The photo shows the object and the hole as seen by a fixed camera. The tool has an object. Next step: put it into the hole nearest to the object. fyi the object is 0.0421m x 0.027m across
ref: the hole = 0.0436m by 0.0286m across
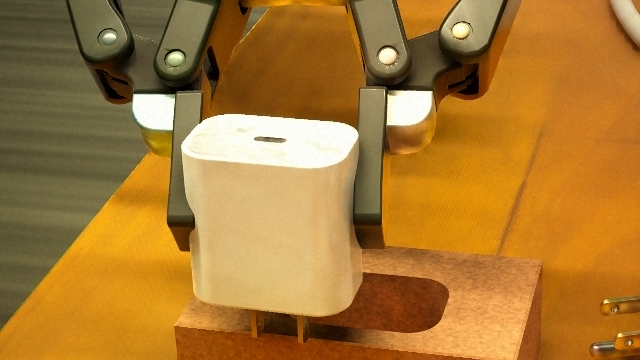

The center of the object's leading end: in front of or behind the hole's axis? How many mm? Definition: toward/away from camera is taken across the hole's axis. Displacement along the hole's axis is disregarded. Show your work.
Leading end at (281, 337), hole at (367, 299)
Gap along the axis ≈ 3.4 mm
Pushed straight in, it lands at (282, 348)
Its miss has a component of 43.8 px toward the viewer
Scale that way ≈ 2.01 px/mm
Offset = 43.8 / 2.01 = 21.8 mm
So: In front, 21.8 mm
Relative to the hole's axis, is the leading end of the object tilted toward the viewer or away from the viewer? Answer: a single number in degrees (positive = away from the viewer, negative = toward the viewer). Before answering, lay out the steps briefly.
If it were straight, the object would be seen about 57° from end-on
It's seen about 58° from end-on
Its rear end leans 58 - 57 = 1° away from the viewer, so its leading end points toward the viewer
So: -1
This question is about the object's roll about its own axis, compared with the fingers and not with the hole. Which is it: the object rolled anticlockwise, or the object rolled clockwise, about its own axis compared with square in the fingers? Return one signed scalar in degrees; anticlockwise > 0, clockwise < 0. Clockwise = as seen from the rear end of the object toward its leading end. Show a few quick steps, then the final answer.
Across its leading end, its midline runs from (255, 334) to (307, 340)
Square in the fingers, that would run from (254, 337) to (308, 338)
So it's rolled about 10° clockwise
So: -10
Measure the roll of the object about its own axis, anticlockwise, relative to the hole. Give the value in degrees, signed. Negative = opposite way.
-1
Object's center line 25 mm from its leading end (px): (276, 254)
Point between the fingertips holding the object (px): (276, 245)
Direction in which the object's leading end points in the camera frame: [0.04, 0.90, 0.44]
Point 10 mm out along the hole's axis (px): (366, 269)
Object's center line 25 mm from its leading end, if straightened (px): (275, 256)
